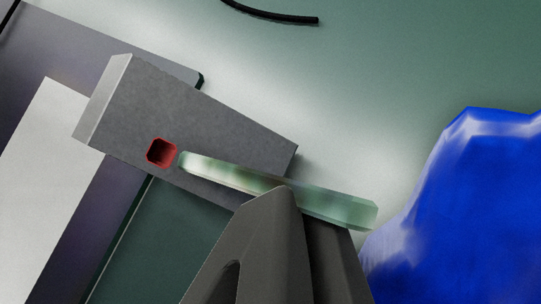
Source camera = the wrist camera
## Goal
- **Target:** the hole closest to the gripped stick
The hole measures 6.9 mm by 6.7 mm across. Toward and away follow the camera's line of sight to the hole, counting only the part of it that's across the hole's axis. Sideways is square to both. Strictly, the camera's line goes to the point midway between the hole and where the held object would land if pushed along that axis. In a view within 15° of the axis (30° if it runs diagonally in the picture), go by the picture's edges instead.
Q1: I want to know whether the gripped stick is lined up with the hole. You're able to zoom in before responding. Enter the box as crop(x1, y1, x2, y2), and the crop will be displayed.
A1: crop(140, 100, 280, 240)
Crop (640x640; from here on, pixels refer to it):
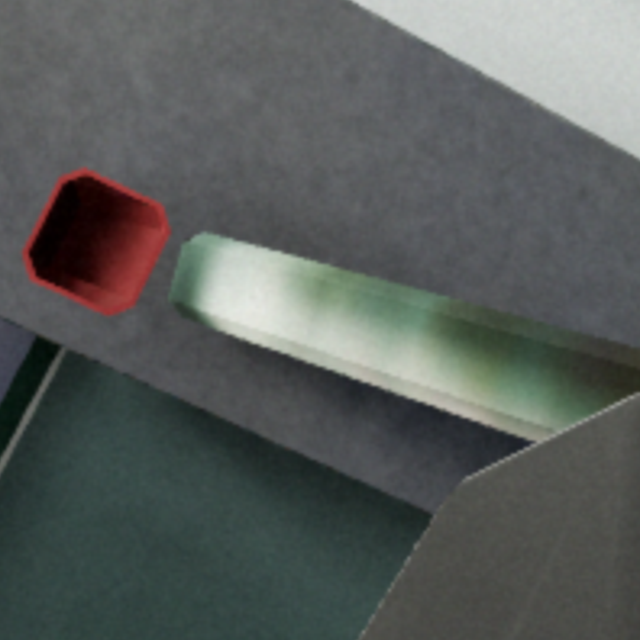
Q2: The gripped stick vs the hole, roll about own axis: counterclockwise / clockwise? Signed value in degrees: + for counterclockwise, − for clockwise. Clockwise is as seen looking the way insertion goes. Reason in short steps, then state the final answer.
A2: Across its leading end, its midline runs from (206, 322) to (229, 238)
Matched to the hole, that would run from (198, 320) to (236, 241)
So it's rolled about 11° counterclockwise
=> 11
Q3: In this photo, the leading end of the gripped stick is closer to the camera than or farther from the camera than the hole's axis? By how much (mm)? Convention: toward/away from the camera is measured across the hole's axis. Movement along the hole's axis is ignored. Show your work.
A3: Leading end at (217, 280), hole at (97, 242)
Gap along the axis ≈ 7.8 mm
Pushed straight in, it lands at (174, 264)
Its miss has a component of 80.4 px farther from the camera
Scale that way ≈ 16.14 px/mm
Offset = 80.4 / 16.14 = 5.0 mm
=> farther, 5.0 mm
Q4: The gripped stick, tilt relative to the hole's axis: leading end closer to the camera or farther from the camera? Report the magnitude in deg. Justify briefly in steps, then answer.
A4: If it were straight, the gripped stick would be seen about 20° from end-on
It's seen about 21° from end-on
Its rear end leans 21 - 20 = 1° farther from the camera, so its leading end points closer to the camera
=> closer, 1°
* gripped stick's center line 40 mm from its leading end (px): (521, 374)
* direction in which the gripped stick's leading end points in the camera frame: [-0.46, -0.09, 0.88]
